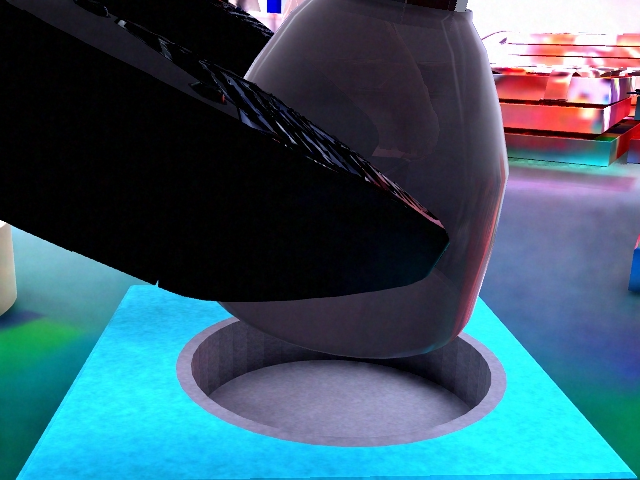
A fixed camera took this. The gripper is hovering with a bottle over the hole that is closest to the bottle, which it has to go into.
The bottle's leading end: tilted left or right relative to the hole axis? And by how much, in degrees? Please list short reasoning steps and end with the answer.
Leading end at (334, 284)
50 mm back along its center line: (377, 83)
If it were straight, that would be at (342, 75)
The difference has a component of 34.7 px right
At about 4.5 px/mm, that's 34.7 / 4.5 = 7.7 mm
Its top leans asin(7.7 / 50) = 9° that way, so its leading end points left
Final answer: 9° left
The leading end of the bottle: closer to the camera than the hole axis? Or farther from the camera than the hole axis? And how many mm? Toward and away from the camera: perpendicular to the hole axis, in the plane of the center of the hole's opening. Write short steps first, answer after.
Leading end at (334, 284), hole at (340, 358)
Gap along the axis ≈ 14.1 mm
Pushed straight in, it lands at (332, 337)
Its miss has a component of 21.5 px farther from the camera
Scale that way ≈ 1.67 px/mm
Offset = 21.5 / 1.67 = 12.9 mm
Final answer: 12.9 mm farther
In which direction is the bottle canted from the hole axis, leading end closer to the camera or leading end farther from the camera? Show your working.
If it were straight, the bottle would be seen about 72° from end-on
It's seen about 63° from end-on
Its top leans 72 - 63 = 9° closer to the camera, so its leading end points farther from the camera
Final answer: Farther
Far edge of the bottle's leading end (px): (340, 232)
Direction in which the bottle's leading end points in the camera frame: [-0.18, 0.90, 0.40]
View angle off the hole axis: 65°
